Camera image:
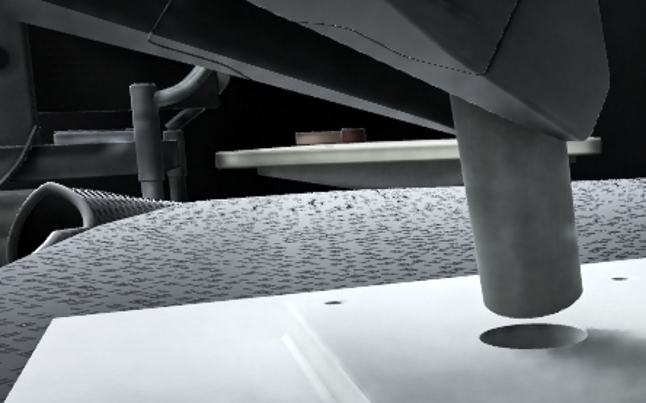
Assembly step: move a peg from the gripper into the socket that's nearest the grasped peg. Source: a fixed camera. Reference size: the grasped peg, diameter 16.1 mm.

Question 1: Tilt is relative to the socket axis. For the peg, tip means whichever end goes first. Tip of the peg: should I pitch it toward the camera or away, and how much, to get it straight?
Toward, 15°
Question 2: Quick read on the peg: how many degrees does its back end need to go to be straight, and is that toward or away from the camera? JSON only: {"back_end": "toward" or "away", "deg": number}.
{"back_end": "away", "deg": 15}
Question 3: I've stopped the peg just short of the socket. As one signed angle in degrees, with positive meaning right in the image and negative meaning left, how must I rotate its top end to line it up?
5°
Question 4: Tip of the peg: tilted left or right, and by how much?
Right by 5°
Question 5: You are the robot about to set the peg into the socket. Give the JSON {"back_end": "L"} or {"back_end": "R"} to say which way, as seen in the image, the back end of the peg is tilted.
{"back_end": "L"}
